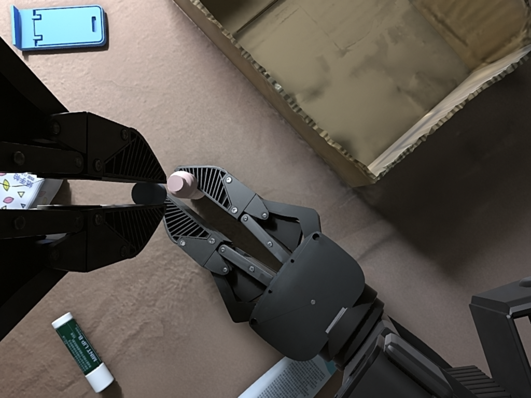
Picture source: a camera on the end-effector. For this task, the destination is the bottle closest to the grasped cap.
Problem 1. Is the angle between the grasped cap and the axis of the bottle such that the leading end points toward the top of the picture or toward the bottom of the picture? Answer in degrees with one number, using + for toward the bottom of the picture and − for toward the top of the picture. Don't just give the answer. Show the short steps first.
Leading end at (156, 194)
10 mm back along its center line: (147, 193)
If it were straight, that would be at (151, 193)
The difference has a component of 0.7 px toward the bottom of the picture
At about 1.69 px/mm, that's 0.7 / 1.69 = 0.4 mm
Its rear end leans asin(0.4 / 10) = 2° that way, so its leading end points toward the top of the picture
=> -2
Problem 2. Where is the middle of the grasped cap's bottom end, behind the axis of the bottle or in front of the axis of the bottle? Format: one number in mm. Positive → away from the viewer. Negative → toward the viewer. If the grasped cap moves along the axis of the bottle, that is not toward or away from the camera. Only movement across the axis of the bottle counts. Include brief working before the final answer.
Leading end at (156, 194), bottle at (175, 183)
Gap along the axis ≈ 27.2 mm
Pushed straight on, it lands at (169, 195)
Its miss has a component of 3.5 px away from the viewer
Scale that way ≈ 1.42 px/mm
Offset = 3.5 / 1.42 = 2.5 mm
=> +2.5
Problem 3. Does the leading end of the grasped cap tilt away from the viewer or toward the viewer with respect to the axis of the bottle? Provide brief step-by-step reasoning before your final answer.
Leading end at (156, 194)
10 mm back along its center line: (147, 193)
If it were straight, that would be at (151, 193)
The difference has a component of 4.2 px away from the viewer
At about 1.69 px/mm, that's 4.2 / 1.69 = 2.5 mm
Its rear end leans asin(2.5 / 10) = 14° that way, so its leading end points toward the viewer
=> toward
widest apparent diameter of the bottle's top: 16 px
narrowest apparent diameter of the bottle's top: 16 px
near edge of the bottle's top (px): (183, 184)
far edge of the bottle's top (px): (166, 181)
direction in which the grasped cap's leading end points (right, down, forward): [0.25, 0.01, 0.97]
